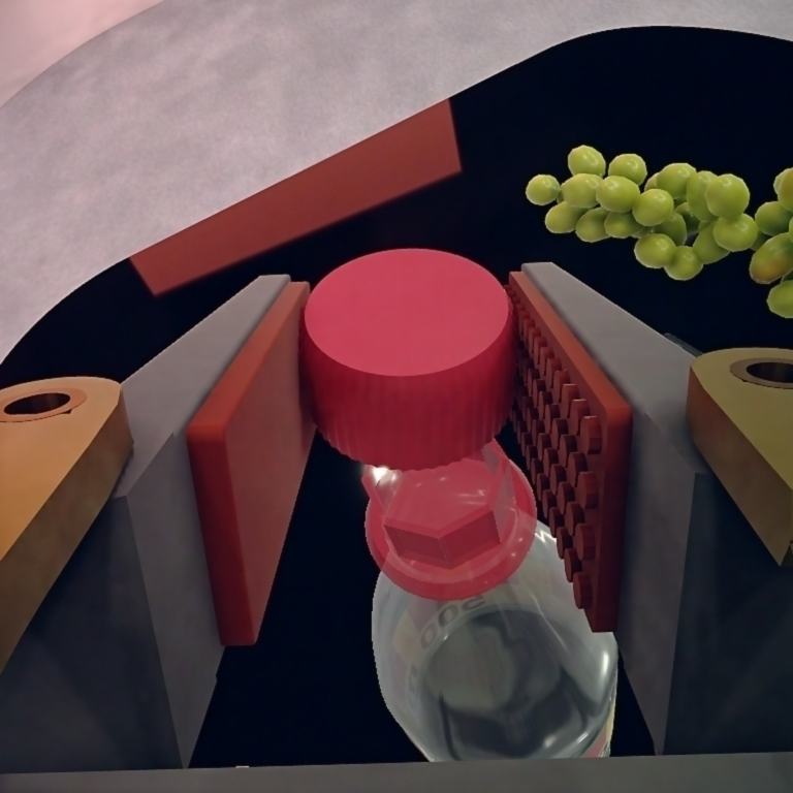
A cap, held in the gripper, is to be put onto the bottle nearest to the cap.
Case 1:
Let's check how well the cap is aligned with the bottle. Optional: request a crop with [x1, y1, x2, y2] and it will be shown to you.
[310, 270, 650, 610]
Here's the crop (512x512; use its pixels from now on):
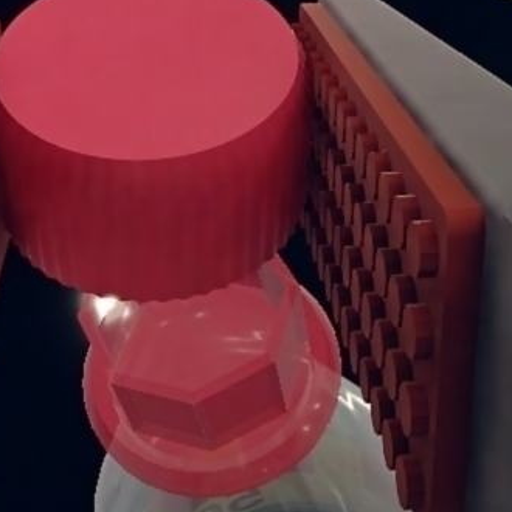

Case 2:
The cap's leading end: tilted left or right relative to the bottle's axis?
Left

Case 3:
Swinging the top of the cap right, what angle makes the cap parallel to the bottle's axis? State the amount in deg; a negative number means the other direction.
-11

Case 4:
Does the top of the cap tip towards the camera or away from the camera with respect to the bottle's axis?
Away

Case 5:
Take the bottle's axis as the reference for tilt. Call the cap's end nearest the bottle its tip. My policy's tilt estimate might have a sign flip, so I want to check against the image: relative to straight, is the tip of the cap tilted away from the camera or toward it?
The tip is tilted toward the camera.

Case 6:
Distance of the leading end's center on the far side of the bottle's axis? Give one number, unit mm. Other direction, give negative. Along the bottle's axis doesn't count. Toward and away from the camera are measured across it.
2.3

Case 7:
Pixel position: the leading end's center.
(151, 183)

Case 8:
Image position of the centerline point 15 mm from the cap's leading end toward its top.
(144, 63)

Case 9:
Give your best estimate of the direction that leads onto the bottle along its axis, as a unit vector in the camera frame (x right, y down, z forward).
[0.21, 0.59, 0.78]

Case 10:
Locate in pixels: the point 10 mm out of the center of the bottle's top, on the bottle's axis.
(169, 252)

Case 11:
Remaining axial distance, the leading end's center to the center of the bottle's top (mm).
19.0 mm

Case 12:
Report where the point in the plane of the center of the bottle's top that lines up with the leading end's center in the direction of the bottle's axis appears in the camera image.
(185, 283)

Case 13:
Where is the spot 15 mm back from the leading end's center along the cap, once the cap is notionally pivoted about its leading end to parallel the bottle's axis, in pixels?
(117, 81)

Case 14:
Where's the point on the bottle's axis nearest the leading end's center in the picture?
(152, 201)
